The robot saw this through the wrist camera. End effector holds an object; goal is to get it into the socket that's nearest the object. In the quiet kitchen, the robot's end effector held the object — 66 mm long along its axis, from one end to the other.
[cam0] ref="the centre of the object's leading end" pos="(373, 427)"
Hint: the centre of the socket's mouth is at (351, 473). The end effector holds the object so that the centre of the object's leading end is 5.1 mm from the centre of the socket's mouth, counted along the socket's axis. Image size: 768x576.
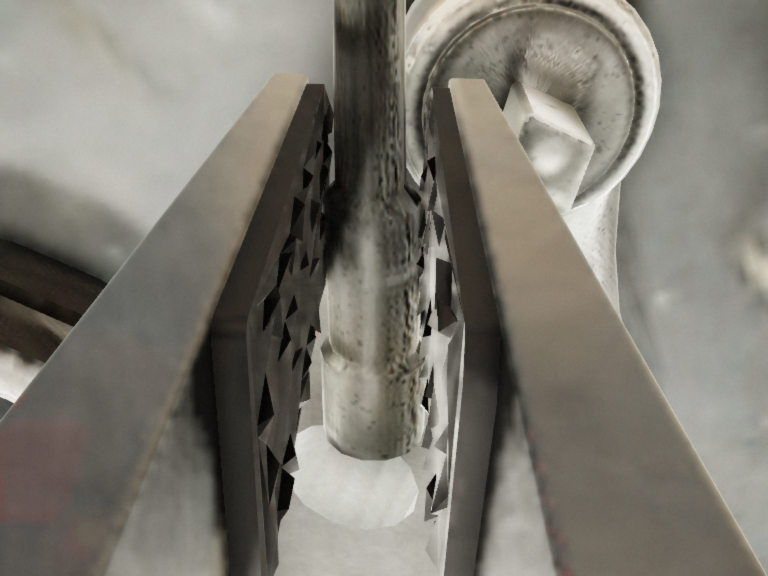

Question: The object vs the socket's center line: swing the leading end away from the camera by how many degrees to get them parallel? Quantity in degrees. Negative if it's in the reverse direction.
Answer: -6

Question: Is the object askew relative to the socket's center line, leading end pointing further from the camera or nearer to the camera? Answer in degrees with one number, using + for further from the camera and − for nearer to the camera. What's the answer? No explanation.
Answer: 6

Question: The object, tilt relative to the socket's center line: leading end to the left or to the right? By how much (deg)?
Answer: right, 18 deg

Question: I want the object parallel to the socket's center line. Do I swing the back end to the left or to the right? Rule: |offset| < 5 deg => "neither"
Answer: right

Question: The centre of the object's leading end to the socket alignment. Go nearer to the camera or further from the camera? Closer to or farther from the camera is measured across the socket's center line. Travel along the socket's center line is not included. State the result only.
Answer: nearer

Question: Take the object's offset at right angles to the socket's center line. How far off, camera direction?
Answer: 4 mm too far from the camera.

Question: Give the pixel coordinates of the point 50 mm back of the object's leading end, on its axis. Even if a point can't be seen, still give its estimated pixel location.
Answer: (370, 61)

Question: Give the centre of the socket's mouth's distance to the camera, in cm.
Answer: 10.7 cm

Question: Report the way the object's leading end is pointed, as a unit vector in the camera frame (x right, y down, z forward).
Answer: [0.00, 0.84, 0.55]

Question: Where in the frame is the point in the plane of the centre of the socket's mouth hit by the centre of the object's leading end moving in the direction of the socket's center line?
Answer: (361, 453)
